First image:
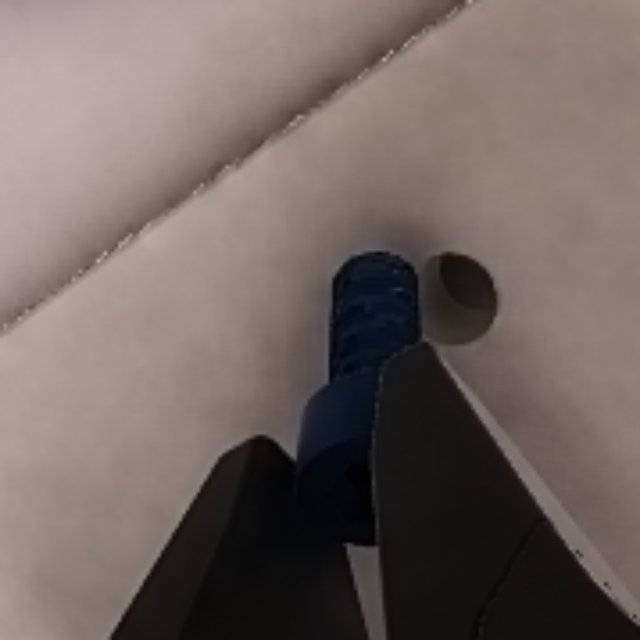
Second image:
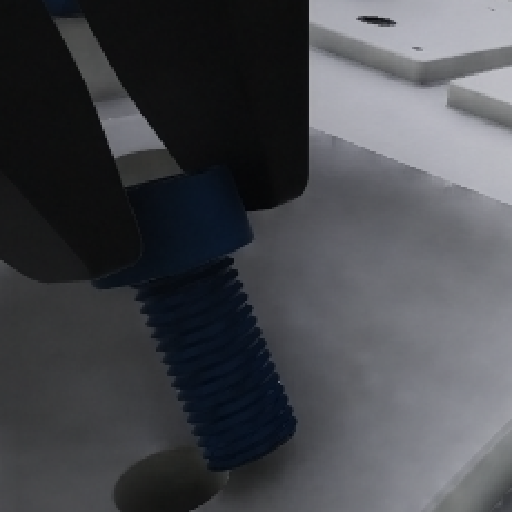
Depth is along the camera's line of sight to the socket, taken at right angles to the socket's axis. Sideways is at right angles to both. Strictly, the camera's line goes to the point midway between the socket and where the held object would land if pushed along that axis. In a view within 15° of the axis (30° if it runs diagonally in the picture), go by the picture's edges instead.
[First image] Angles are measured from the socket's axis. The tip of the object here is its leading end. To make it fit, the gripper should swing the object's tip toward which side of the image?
Right
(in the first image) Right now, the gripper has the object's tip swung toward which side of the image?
Left
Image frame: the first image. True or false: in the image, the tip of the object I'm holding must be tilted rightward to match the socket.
True
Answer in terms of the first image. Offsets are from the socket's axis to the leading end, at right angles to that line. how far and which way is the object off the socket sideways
6.6 mm left
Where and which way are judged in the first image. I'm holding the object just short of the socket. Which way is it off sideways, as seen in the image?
Left.
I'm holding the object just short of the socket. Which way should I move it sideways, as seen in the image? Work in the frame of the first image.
Right.
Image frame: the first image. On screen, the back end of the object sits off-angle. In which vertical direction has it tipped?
Down
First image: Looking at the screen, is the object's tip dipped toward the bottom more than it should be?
No
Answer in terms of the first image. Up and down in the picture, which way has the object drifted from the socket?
Up
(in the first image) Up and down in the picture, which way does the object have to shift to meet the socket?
Down
